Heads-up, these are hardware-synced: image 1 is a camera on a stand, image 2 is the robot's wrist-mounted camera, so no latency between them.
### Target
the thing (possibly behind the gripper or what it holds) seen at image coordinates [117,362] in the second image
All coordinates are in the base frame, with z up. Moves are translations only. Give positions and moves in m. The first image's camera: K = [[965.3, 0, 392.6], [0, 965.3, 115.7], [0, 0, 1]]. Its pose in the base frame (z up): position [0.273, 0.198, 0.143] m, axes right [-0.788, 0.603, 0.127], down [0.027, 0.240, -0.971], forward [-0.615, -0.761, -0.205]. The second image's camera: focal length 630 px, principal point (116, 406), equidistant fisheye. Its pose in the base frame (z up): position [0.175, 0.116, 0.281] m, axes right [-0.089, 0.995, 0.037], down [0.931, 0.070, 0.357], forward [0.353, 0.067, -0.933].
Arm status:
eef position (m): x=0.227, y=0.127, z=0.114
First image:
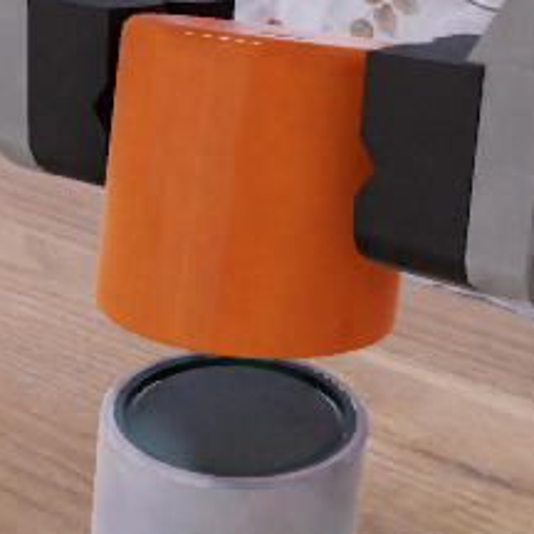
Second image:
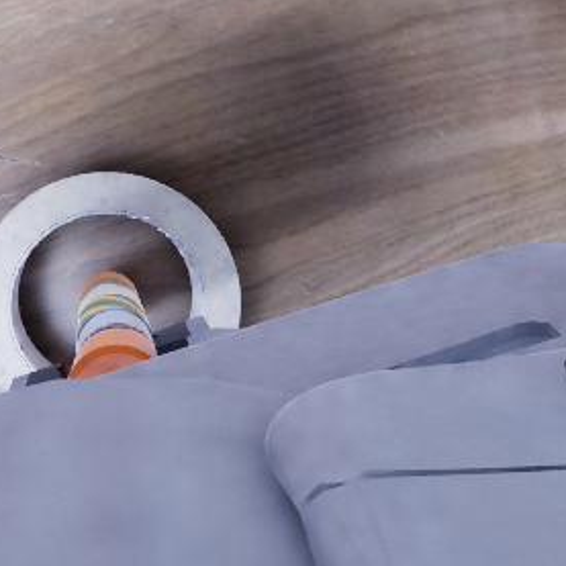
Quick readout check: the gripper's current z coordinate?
0.114 m
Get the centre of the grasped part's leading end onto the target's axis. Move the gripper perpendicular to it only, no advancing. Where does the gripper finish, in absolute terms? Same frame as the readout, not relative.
x=0.227, y=0.127, z=0.114
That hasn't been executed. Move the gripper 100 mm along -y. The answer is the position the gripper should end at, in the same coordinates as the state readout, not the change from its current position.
x=0.227, y=0.027, z=0.114
